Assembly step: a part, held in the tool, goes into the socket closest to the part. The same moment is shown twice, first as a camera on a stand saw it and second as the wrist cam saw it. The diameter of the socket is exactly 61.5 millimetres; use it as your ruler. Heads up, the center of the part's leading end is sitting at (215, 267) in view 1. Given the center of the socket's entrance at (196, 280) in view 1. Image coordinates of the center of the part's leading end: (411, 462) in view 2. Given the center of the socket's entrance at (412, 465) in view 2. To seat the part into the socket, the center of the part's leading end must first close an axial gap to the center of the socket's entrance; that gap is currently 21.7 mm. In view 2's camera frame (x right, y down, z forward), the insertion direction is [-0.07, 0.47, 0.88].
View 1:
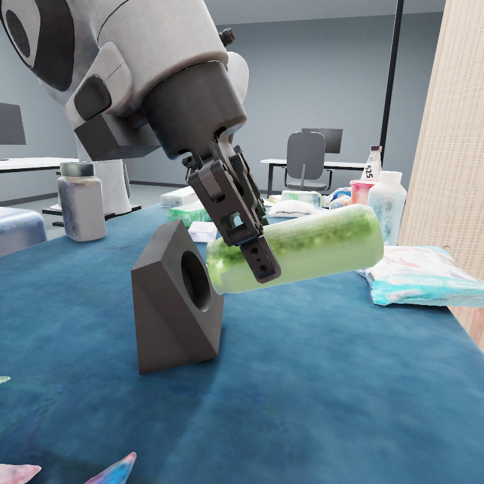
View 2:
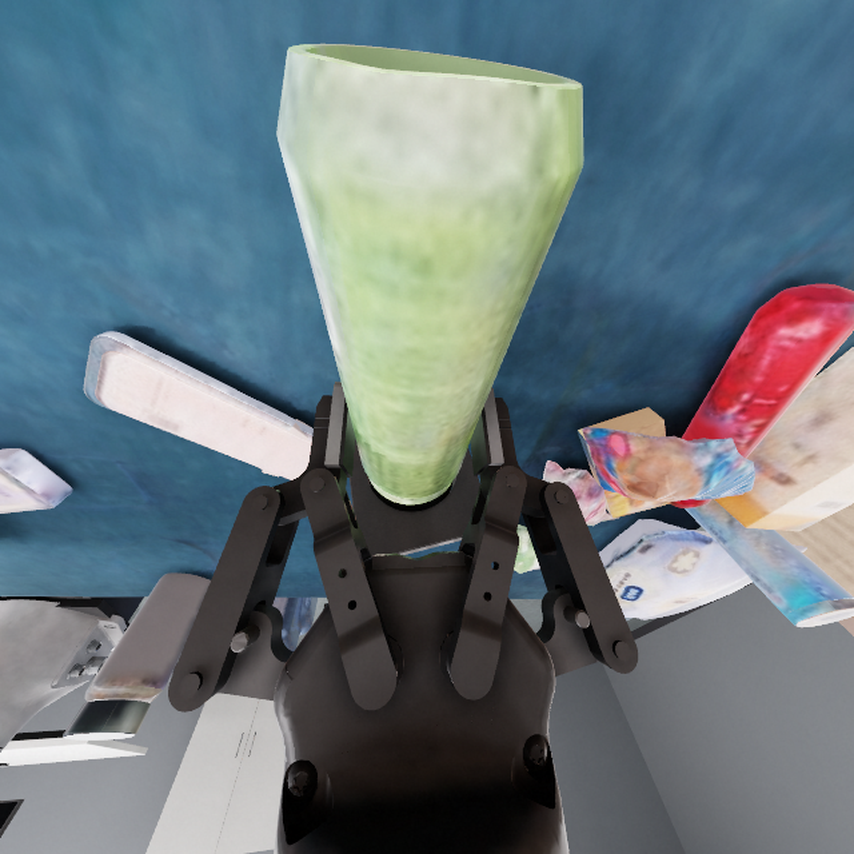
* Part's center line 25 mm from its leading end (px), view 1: (240, 262)
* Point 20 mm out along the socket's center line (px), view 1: (215, 274)
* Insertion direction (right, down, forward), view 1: [-0.93, 0.32, 0.19]
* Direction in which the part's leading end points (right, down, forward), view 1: [-0.96, 0.22, 0.17]
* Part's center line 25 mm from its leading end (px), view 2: (413, 440)
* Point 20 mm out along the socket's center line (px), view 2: (413, 454)
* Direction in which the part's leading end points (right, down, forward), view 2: [-0.08, 0.57, 0.82]
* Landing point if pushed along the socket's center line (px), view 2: (410, 474)
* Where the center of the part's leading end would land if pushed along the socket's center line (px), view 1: (194, 274)
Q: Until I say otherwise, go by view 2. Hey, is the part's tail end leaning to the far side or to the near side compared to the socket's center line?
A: Far side
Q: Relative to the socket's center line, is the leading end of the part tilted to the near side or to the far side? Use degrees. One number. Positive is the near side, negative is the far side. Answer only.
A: 7
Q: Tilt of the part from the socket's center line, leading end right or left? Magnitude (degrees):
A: 0 degrees
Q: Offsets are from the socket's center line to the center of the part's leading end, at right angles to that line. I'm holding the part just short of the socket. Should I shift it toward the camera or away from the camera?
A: I should shift it away from the camera.
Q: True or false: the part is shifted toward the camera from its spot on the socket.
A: True
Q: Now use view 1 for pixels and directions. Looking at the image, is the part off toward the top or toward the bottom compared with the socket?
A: It's off toward the top of the image.
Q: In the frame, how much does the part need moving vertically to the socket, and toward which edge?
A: 6.1 mm, toward the bottom edge
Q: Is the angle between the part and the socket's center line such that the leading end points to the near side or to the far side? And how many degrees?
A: 1 degree to the near side
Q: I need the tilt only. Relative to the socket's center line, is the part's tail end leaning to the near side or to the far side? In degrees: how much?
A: 1 degree to the far side
